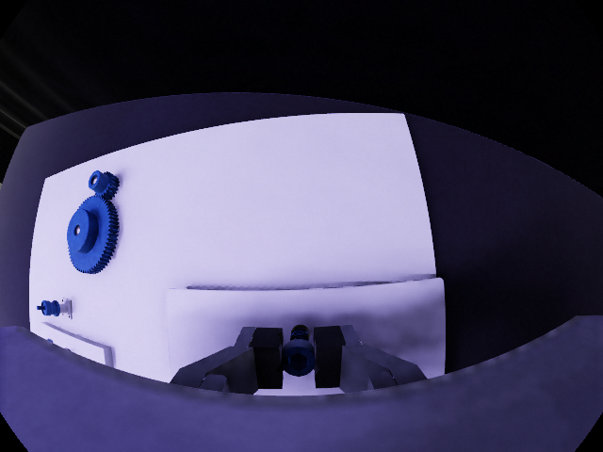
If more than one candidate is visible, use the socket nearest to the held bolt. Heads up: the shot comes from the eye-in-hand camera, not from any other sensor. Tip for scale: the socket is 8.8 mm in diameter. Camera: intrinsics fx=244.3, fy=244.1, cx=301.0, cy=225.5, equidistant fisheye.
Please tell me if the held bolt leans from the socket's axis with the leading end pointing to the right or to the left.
Left
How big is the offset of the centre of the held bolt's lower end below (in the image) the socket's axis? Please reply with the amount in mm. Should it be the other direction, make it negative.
0
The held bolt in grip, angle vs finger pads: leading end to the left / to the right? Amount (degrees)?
Right, 1.4°
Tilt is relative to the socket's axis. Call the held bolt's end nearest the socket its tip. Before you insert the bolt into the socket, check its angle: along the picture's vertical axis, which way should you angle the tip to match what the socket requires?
Down
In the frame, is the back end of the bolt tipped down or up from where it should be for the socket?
down
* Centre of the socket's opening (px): (300, 333)
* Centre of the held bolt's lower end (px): (299, 335)
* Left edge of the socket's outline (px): (291, 333)
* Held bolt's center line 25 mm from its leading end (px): (298, 358)
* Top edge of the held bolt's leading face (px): (299, 327)
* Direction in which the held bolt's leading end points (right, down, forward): [0.01, 0.09, 1.00]
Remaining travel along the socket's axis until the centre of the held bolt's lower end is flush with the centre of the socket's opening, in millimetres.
Unclear from nearly end-on: roughly 0 to 12 mm. A side view would settle it.
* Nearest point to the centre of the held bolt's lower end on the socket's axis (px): (299, 336)
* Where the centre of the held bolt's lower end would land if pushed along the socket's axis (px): (300, 332)
